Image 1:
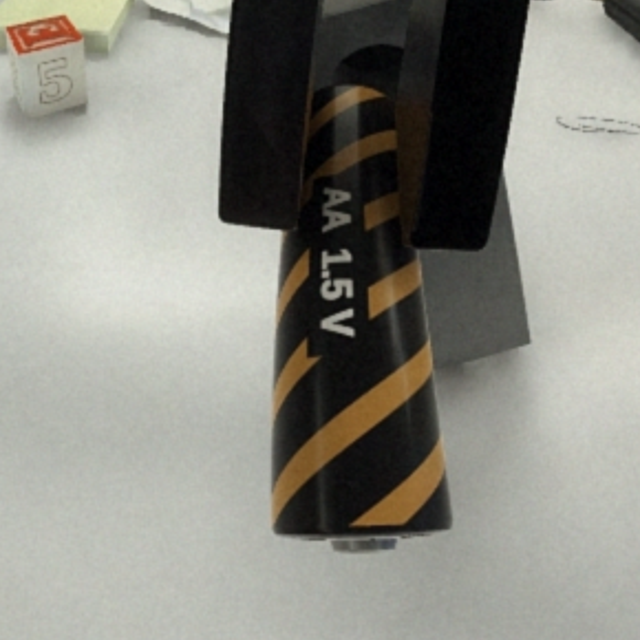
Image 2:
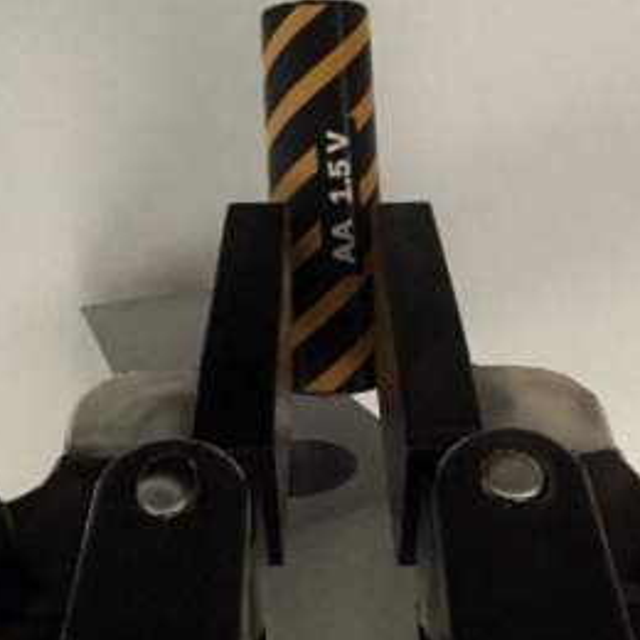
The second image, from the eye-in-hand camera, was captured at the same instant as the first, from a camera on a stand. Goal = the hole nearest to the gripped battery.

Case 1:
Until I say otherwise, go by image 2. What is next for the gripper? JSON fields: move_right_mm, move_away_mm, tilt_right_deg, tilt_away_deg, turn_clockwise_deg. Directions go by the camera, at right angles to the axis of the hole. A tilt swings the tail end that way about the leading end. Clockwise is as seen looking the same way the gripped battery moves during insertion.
{"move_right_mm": -5.7, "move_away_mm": 2.5, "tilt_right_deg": -1, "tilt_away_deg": -11, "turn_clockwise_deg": 0}
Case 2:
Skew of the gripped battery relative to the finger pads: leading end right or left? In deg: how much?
2.5° right
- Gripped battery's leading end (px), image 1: [348, 123]
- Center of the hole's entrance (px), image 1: [380, 91]
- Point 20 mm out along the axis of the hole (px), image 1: [394, 171]
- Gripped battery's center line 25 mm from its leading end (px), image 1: [350, 296]
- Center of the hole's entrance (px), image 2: [298, 466]
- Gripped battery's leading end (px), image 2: [335, 384]
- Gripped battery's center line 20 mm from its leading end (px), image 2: [326, 231]
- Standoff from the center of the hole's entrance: 13.5 mm
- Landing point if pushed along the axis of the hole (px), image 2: [341, 472]
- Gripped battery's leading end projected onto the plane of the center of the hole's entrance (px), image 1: [345, 74]
